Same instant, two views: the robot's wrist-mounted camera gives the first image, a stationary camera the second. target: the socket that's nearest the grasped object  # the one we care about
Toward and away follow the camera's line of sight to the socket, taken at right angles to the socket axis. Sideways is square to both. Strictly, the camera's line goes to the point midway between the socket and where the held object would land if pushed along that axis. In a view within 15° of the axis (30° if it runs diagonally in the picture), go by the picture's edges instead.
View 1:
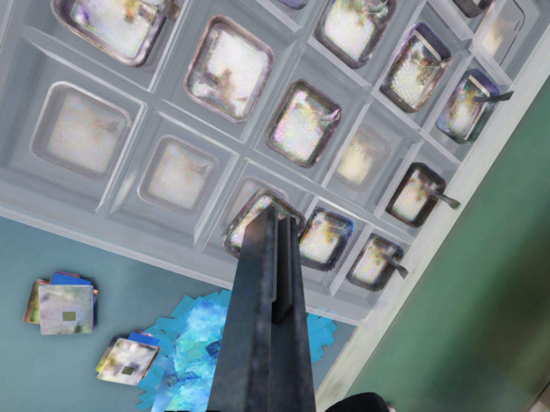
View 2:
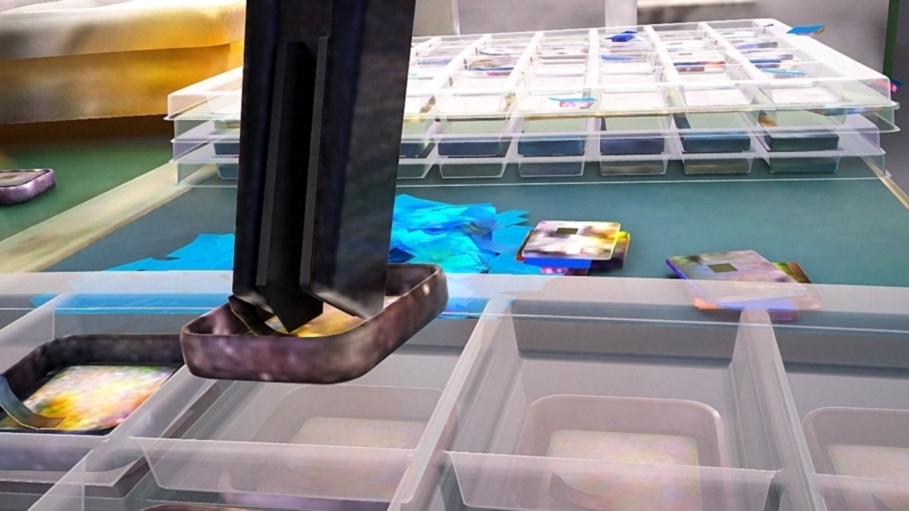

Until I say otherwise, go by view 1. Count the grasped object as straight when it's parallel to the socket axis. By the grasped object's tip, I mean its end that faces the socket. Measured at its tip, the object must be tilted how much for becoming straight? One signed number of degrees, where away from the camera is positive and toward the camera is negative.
+6°

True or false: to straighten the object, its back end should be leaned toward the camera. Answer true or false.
true

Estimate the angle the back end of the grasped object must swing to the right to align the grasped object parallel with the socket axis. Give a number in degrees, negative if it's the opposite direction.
0

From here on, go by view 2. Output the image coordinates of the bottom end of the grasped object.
(325, 339)

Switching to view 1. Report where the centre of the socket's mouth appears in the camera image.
(260, 221)

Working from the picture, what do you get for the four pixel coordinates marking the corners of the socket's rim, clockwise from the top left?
(249, 157), (315, 193), (269, 276), (201, 252)

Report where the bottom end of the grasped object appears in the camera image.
(262, 227)

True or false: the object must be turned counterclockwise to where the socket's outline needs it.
True

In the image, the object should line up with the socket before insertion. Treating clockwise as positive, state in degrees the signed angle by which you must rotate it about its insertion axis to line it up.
-11°

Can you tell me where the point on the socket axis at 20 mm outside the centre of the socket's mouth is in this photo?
(266, 233)

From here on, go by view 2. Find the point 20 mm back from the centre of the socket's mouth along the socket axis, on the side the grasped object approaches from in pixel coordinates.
(324, 262)

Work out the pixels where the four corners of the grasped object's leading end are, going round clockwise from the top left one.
(173, 380), (305, 302), (459, 303), (353, 390)

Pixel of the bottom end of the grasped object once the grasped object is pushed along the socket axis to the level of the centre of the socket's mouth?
(327, 353)

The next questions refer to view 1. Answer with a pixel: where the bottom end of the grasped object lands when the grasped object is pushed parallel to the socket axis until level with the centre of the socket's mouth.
(261, 225)

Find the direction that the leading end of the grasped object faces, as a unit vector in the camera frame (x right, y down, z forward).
[-0.30, -0.33, 0.90]

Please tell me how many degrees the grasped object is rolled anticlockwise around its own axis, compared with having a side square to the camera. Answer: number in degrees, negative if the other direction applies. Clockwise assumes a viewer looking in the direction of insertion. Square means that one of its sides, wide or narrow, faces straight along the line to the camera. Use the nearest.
22

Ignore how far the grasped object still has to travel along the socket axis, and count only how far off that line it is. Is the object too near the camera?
No

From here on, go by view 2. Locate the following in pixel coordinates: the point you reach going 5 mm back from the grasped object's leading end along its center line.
(321, 316)

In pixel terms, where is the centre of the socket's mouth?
(334, 358)

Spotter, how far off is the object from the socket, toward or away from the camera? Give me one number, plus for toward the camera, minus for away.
-2.8 mm

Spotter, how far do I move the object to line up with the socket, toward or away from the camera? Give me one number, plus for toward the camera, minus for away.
+2.8 mm
